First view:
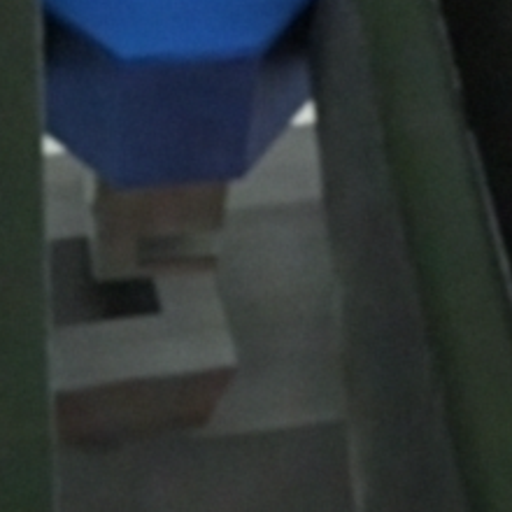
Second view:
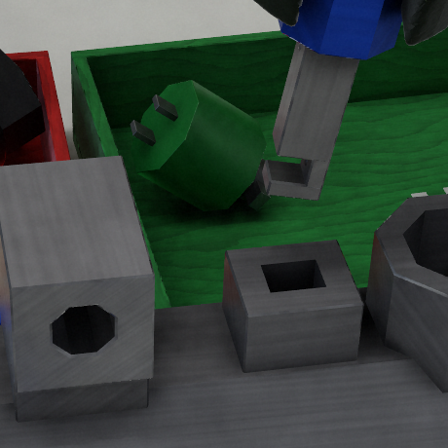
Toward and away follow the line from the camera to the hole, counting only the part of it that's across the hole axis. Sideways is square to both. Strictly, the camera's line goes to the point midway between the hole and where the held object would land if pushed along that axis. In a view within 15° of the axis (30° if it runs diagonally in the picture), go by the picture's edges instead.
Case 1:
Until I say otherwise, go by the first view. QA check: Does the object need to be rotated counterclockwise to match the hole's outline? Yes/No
Yes
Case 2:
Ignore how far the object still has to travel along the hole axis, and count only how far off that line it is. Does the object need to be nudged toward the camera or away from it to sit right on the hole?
Away from it
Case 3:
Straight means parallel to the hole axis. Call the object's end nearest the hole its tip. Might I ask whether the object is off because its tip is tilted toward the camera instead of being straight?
No
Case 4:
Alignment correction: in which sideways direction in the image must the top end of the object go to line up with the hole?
Right
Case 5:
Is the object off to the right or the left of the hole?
It's off to the right.
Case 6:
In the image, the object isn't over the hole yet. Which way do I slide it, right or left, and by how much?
Left, 2 mm
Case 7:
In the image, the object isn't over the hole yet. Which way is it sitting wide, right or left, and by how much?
Right, 2 mm
